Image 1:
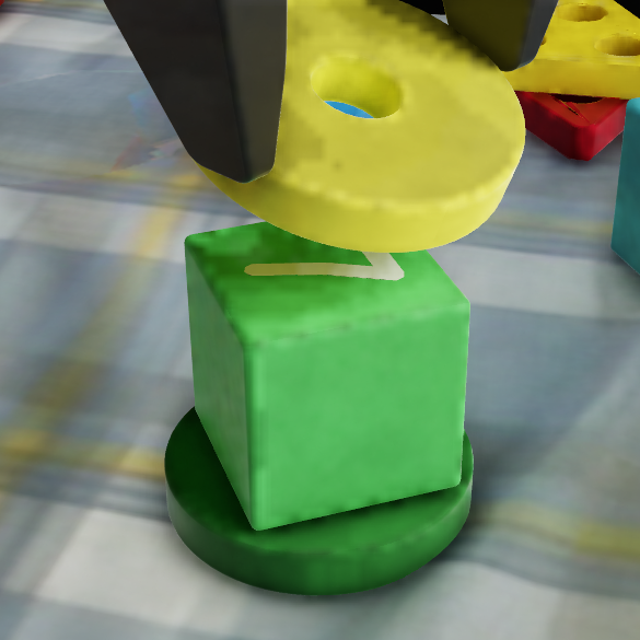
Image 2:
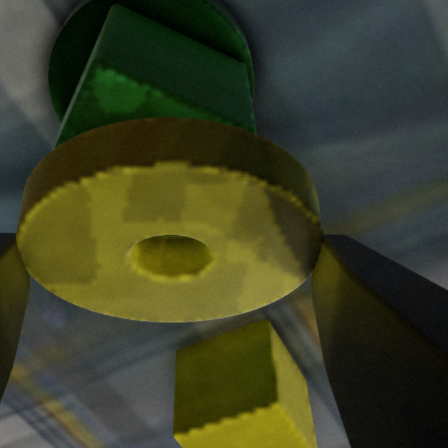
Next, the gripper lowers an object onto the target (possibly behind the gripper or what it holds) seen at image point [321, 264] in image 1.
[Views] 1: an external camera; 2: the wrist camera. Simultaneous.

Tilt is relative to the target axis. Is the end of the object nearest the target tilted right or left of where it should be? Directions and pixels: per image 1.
left

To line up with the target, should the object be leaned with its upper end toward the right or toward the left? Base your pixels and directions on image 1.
Its upper end should be leaned toward the left.

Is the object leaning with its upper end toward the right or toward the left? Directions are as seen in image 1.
Its upper end is leaning toward the right.

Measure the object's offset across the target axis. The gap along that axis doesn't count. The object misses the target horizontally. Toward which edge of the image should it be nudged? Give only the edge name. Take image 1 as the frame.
left

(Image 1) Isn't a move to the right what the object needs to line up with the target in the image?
No

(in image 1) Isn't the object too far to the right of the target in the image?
Yes

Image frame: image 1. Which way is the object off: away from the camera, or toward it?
away

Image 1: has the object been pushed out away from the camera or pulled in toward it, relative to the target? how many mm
pushed out away from the camera, 5 mm

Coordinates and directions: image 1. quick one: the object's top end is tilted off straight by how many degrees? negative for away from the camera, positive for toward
+14°
